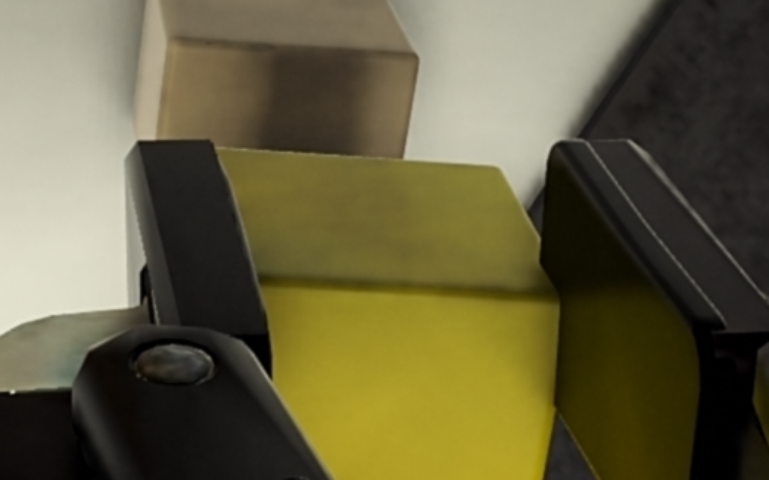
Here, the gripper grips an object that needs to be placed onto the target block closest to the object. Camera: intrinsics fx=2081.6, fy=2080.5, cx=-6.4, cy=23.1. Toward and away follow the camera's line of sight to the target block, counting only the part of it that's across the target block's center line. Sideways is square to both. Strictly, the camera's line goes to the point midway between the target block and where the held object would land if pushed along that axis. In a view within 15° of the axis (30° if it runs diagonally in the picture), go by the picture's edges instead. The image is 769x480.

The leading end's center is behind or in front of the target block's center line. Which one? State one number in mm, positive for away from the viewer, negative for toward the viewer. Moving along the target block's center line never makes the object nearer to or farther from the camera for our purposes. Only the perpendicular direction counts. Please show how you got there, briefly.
Leading end at (322, 295), target block at (282, 143)
Gap along the axis ≈ 27.8 mm
Pushed straight on, it lands at (276, 177)
Its miss has a component of 29.3 px away from the viewer
Scale that way ≈ 8.56 px/mm
Offset = 29.3 / 8.56 = 3.4 mm
Answer: +3.4

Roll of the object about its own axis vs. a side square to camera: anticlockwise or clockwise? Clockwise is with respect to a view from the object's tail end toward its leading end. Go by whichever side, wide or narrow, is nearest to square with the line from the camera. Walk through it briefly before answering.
Across its leading end, its midline runs from (166, 286) to (478, 305)
Square to the camera, that would run from (175, 350) to (472, 240)
So it's rolled about 27° clockwise
Answer: Clockwise

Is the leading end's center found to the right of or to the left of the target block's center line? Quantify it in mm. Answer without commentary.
Left, 1.9 mm

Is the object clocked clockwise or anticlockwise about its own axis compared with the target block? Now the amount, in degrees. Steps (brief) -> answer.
Across its leading end, its midline runs from (166, 286) to (478, 305)
Matched to the target block, that would run from (166, 285) to (478, 306)
So it's rolled about 0°
Answer: 0 deg

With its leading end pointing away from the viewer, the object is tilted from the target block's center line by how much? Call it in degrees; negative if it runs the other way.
+1
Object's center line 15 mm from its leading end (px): (352, 370)
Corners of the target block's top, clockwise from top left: (166, 38), (423, 55), (393, 245), (144, 229)
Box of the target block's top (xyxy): [144, 38, 423, 245]
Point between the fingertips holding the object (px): (373, 246)
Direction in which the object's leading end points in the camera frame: [-0.02, -0.31, 0.95]
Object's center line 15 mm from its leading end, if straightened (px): (353, 374)
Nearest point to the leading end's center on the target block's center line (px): (329, 258)
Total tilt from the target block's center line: 1 deg
